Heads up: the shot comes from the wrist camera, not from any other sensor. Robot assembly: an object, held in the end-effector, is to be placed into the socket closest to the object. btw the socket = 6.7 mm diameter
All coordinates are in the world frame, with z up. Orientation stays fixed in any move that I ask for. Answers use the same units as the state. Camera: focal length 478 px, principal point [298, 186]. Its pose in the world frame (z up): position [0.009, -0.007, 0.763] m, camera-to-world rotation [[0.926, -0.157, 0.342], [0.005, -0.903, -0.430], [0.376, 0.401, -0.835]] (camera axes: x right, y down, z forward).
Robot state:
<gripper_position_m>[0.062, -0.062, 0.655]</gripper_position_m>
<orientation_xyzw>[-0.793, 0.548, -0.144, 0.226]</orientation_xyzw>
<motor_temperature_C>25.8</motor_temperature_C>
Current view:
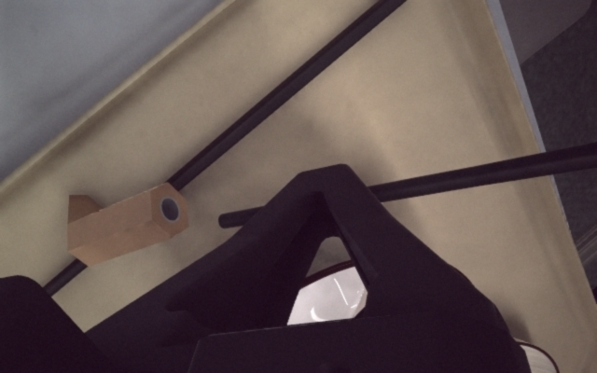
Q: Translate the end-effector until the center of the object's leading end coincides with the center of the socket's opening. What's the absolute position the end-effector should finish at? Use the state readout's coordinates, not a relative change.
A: [0.050, -0.061, 0.644]
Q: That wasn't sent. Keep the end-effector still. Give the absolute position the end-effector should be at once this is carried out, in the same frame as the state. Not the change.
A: [0.062, -0.062, 0.655]
